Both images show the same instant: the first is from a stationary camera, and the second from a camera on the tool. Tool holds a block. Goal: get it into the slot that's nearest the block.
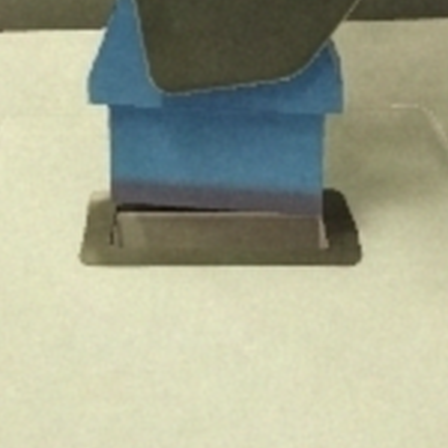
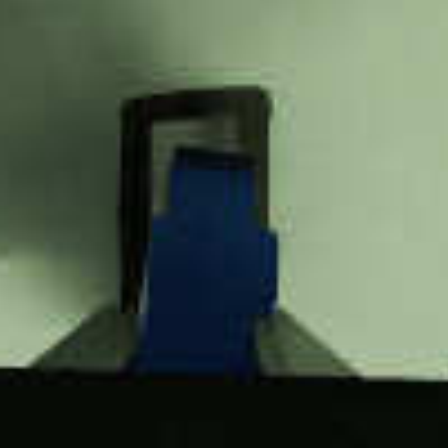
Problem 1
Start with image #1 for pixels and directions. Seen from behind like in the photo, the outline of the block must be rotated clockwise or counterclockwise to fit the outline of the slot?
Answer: counterclockwise

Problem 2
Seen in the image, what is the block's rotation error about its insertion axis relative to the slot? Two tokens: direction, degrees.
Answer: clockwise 8

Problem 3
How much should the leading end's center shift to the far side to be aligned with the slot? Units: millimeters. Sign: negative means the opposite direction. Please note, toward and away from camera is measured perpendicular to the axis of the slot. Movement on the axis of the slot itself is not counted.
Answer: -0.1

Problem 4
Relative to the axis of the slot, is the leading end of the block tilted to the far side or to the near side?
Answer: Near side

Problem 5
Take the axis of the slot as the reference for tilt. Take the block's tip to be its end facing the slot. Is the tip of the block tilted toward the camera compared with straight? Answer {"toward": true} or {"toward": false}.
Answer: {"toward": true}

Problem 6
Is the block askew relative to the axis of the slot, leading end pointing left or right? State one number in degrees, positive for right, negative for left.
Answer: -1
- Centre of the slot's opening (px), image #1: (217, 225)
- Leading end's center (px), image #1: (217, 194)
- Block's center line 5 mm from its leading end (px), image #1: (217, 142)
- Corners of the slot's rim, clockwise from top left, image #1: (115, 203), (320, 202), (332, 249), (108, 248)
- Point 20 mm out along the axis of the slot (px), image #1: (211, 20)
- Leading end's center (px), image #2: (199, 255)
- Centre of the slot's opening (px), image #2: (195, 226)
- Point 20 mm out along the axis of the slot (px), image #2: (230, 436)
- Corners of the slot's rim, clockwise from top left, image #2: (150, 122), (241, 114), (238, 328), (148, 337)
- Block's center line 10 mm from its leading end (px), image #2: (195, 355)
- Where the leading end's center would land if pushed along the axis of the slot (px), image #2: (194, 225)
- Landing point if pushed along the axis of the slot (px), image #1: (218, 224)
